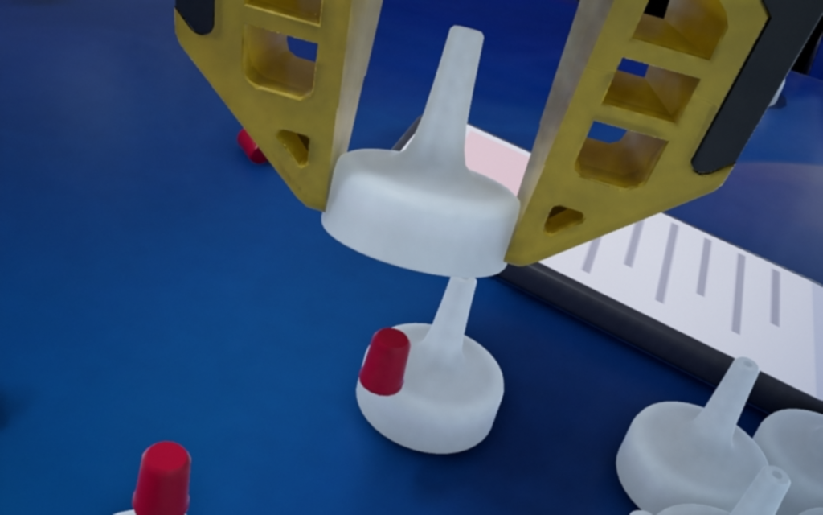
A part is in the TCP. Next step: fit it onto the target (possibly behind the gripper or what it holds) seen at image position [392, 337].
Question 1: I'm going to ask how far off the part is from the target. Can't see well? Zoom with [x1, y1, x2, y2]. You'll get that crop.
[160, 40, 560, 440]
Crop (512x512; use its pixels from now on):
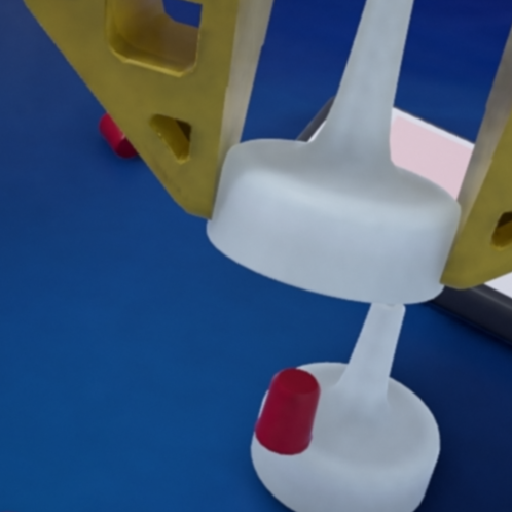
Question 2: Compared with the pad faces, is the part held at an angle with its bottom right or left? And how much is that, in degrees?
Right, 1°
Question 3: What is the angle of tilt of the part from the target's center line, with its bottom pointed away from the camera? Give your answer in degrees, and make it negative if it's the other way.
-15
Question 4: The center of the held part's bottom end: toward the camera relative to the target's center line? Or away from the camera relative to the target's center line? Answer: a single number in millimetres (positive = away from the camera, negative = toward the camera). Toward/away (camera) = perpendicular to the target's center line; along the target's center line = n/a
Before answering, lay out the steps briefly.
Bottom at [325, 256], target at [298, 380]
Gap along the axis ≈ 22.2 mm
Pushed straight on, it lands at [289, 385]
Its miss has a component of 6.9 px toward the camera
Scale that way ≈ 4.31 px/mm
Offset = 6.9 / 4.31 = 1.6 mm
Answer: -1.6
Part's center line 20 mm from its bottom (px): [362, 110]
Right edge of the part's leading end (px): [443, 286]
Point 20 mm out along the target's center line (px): [330, 265]
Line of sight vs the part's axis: 74°
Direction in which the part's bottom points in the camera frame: [-0.24, 0.92, 0.30]
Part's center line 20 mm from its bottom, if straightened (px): [361, 123]
